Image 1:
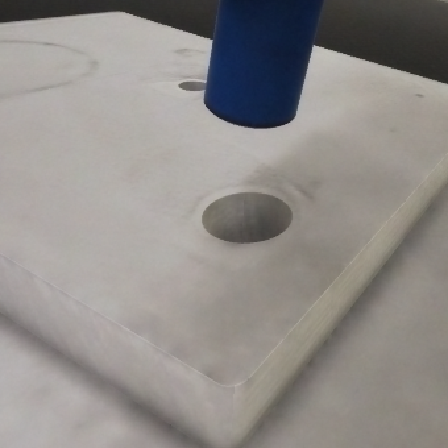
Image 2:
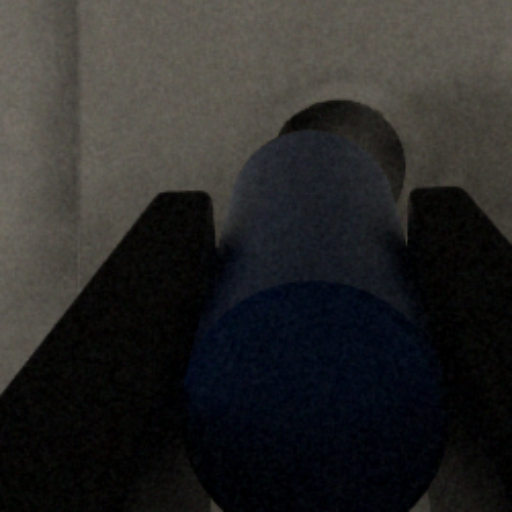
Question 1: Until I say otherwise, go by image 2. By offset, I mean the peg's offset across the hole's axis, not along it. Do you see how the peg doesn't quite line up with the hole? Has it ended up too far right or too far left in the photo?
It's ended up too far left.
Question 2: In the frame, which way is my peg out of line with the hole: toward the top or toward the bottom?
bottom
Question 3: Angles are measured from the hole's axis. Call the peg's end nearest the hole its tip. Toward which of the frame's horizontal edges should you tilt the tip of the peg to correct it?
Toward the bottom edge
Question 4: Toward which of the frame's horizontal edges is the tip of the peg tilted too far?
Toward the top edge
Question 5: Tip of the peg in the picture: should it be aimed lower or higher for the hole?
lower
